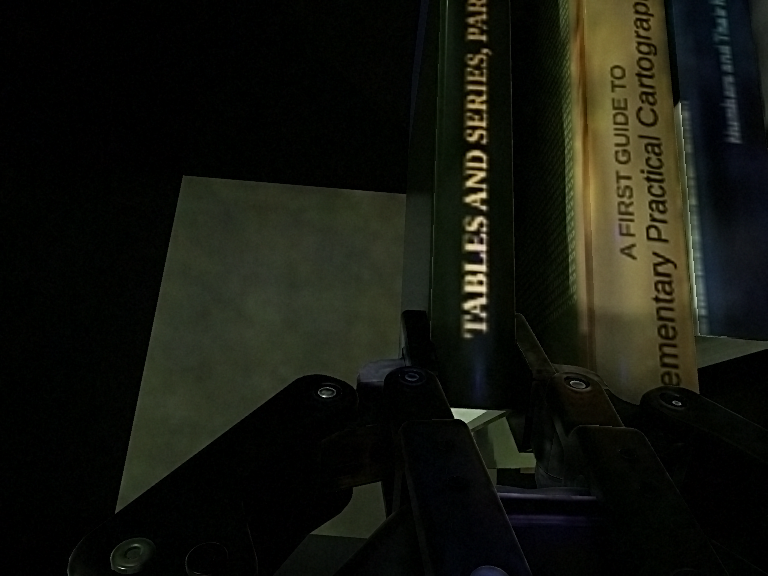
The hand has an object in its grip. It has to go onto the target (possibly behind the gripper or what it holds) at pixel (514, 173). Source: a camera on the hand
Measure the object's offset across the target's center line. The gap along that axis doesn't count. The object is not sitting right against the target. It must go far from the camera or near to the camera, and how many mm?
Near to the camera, by 6.6 mm.
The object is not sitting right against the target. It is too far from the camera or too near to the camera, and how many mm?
Too far from the camera, by 6.6 mm.
